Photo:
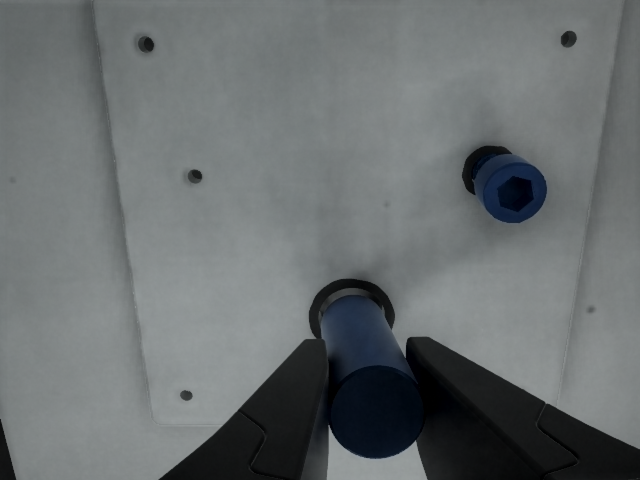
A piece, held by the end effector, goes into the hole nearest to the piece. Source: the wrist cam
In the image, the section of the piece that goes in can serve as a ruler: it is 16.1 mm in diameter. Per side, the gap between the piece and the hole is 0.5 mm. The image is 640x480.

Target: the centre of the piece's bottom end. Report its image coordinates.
(353, 325)

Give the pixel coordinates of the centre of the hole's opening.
(351, 318)

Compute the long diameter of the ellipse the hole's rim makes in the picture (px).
67 px

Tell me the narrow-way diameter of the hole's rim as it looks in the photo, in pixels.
59 px

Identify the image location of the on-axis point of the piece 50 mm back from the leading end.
(377, 412)

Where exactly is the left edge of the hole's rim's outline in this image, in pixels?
(318, 320)

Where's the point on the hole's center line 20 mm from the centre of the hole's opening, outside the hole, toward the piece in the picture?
(355, 361)

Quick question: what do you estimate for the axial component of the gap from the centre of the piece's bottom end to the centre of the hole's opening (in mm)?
4 mm

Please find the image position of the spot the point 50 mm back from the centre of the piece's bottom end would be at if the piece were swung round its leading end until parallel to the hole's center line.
(366, 474)

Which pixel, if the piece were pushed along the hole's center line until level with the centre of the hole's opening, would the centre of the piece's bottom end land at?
(352, 317)

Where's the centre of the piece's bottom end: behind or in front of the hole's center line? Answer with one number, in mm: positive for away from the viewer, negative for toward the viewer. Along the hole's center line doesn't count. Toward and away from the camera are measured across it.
0

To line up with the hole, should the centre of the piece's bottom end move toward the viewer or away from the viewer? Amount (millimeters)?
0 mm

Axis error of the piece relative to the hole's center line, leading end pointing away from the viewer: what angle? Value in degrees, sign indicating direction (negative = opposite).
13.0

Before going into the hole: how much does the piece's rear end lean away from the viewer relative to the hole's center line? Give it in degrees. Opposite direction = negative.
-13.0

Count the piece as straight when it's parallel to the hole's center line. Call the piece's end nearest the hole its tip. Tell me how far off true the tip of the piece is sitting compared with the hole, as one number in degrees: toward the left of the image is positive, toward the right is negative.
3.1°

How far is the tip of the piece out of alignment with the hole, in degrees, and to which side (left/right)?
3.1 degrees, left

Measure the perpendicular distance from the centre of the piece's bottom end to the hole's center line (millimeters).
0 mm
